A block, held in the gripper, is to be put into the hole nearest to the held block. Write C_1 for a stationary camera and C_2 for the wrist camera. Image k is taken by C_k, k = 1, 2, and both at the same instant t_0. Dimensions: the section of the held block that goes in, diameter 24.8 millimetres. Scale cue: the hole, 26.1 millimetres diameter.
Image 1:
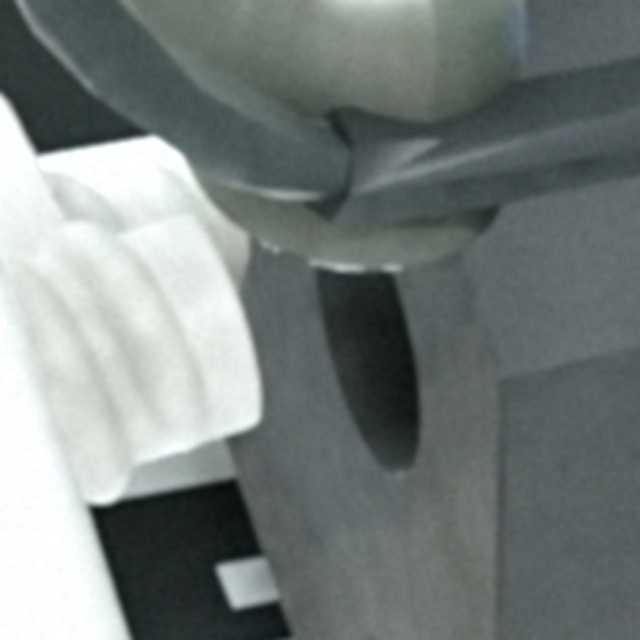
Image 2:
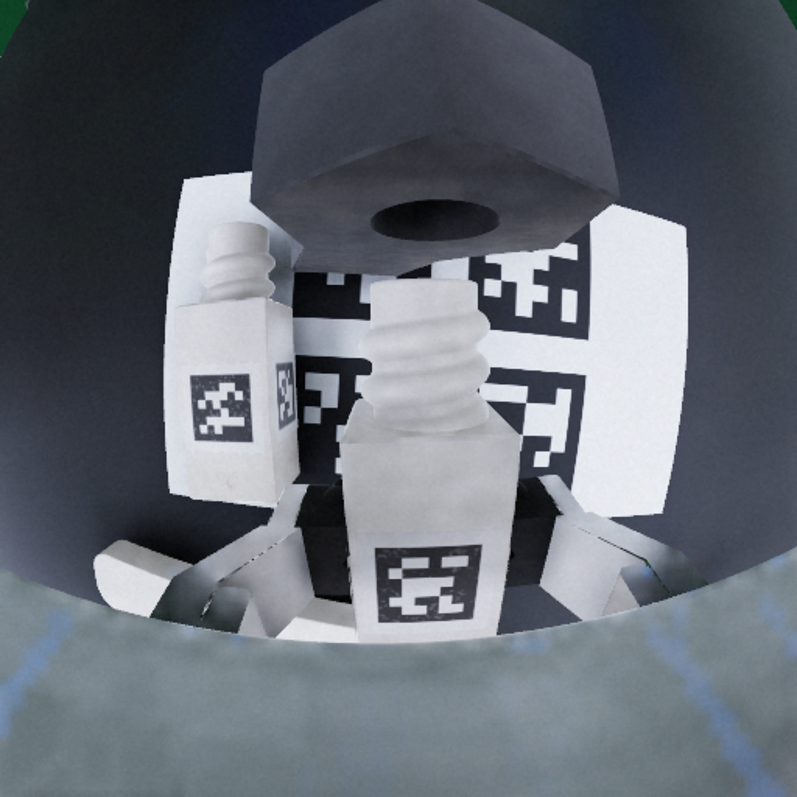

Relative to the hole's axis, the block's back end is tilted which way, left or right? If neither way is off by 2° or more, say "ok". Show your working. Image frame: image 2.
Leading end at (423, 282)
50 mm back along its center line: (424, 523)
If it were straight, that would be at (426, 535)
The difference has a component of 2.4 px left
At about 4.74 px/mm, that's 2.4 / 4.74 = 0.5 mm
Its back end leans asin(0.5 / 50) = 1° that way, so its leading end points right
Answer: ok
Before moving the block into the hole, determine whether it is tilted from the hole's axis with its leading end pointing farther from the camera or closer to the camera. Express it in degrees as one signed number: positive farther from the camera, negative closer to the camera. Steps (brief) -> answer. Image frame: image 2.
If it were straight, the block would be seen about 80° from end-on
It's seen about 86° from end-on
Its back end leans 86 - 80 = 6° farther from the camera, so its leading end points closer to the camera
Answer: -6
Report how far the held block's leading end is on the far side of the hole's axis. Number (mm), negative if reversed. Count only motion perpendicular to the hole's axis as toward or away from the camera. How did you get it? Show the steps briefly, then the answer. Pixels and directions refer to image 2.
Image 2: leading end at (423, 282), hole at (435, 223)
Image 1: leading end at (222, 318), hole at (367, 335)
Let g be the gap along the axis, d the offset away from image 2's camera, and s the offset to the right in image 2
s ≈ -2.7 mm
In image 2 it looks 11.0 mm out along the axis: 0.95 g + 0.32 d + 0.01 s = 11.0
In image 1 it looks -4.5 mm across the axis (down is positive): 0.78 d + 0.63 s = -4.5
Solving: g = 12.8 mm, d = -3.6 mm
Answer: -3.6
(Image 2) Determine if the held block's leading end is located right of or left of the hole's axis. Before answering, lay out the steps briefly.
Leading end at (423, 282), hole at (435, 223)
Gap along the axis ≈ 12.9 mm
Pushed straight in, it lands at (421, 217)
Its miss has a component of 13.6 px left
Scale that way ≈ 5.11 px/mm
Offset = 13.6 / 5.11 = 2.7 mm
Answer: Left
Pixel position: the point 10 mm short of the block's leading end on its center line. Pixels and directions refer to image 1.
(118, 352)
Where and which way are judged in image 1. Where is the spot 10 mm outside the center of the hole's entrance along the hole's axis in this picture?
(263, 360)
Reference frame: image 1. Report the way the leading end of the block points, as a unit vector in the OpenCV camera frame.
[0.92, -0.30, 0.26]
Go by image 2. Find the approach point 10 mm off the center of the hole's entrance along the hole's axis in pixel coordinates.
(437, 270)
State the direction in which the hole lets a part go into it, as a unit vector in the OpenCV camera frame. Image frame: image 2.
[-0.02, -0.99, -0.12]
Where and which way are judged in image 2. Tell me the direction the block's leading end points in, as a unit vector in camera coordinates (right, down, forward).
[-0.02, -0.97, -0.22]
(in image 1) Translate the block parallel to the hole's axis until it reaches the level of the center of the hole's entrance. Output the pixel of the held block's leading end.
(356, 286)
